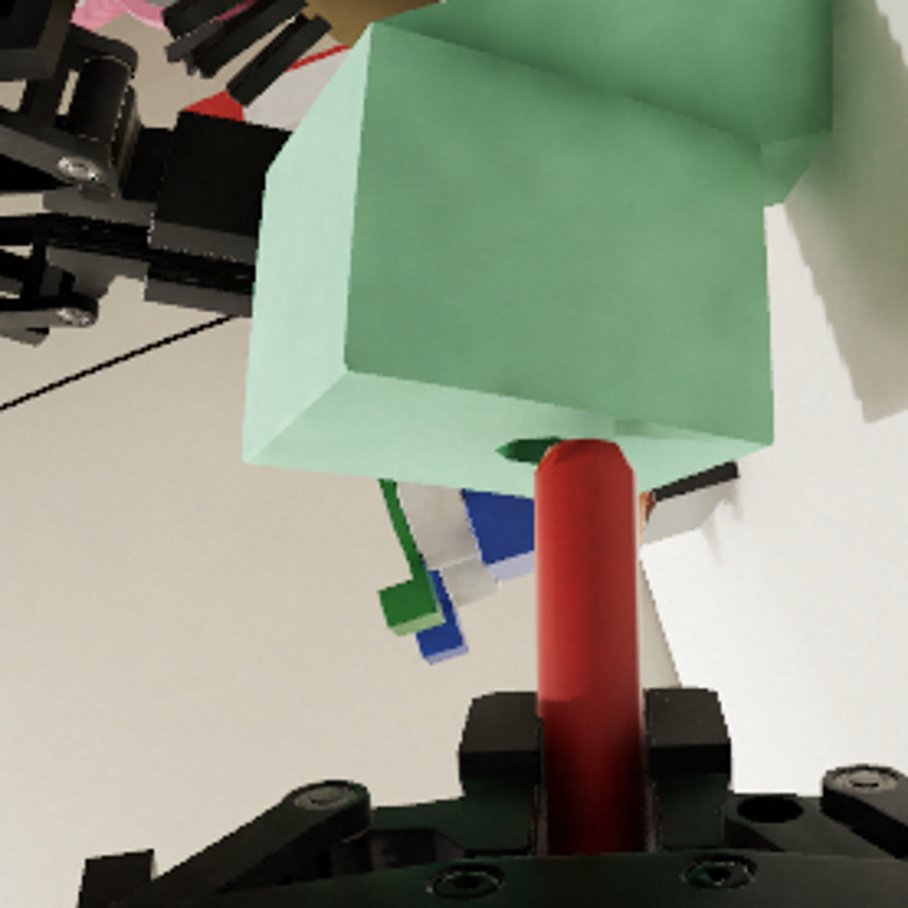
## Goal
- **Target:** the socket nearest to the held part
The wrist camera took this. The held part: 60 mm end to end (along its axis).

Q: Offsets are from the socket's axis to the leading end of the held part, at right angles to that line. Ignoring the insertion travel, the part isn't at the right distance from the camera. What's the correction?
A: Move it farther from the camera.

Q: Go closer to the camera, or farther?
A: Farther.

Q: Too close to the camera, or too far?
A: Too close.

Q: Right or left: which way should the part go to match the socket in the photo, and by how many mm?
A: Left, 4.1 mm

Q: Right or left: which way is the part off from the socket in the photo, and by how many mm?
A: Right, 4.1 mm

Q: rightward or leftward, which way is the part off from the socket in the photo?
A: rightward
